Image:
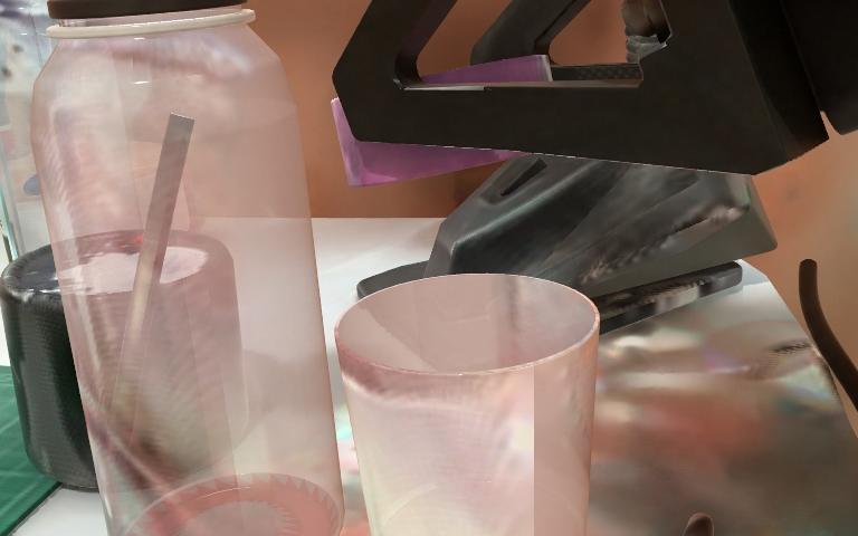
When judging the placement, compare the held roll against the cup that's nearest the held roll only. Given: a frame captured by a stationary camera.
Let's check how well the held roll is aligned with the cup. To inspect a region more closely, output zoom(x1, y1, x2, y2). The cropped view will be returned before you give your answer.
zoom(200, 0, 670, 470)
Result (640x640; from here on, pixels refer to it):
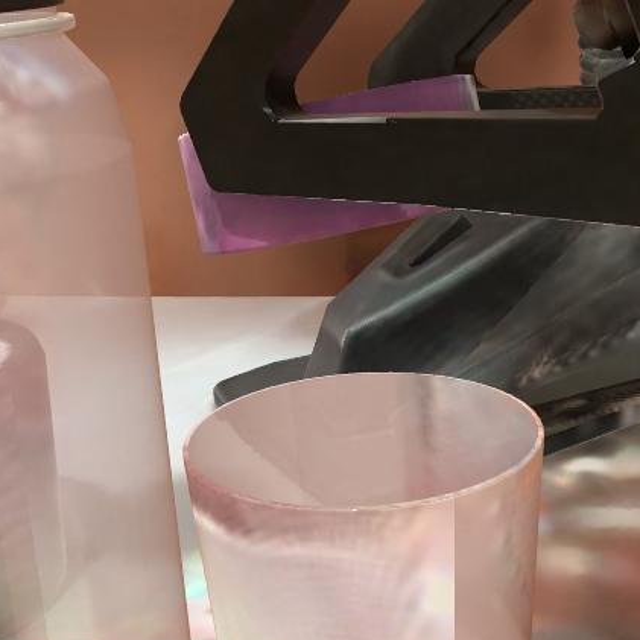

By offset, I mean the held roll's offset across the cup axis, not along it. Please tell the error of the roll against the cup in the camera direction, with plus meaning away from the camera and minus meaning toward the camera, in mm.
-1 mm

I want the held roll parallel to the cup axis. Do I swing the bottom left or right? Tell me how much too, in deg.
8° left

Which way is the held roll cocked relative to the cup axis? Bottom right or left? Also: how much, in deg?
8° right

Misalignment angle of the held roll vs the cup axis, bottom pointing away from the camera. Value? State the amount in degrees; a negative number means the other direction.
-10

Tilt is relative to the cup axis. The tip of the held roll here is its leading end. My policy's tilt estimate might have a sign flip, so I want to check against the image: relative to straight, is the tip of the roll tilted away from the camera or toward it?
The tip is tilted toward the camera.
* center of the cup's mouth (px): x=361, y=432
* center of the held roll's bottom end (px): x=348, y=224
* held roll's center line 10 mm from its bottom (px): x=334, y=155
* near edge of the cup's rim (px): x=366, y=507
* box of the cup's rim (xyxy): [188, 373, 537, 507]
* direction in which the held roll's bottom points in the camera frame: [0.20, 0.97, 0.15]
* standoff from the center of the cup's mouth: 33 mm
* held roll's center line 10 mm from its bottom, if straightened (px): x=344, y=155
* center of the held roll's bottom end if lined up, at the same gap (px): x=349, y=223
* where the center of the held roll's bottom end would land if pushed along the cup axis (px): x=361, y=434
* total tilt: 13°
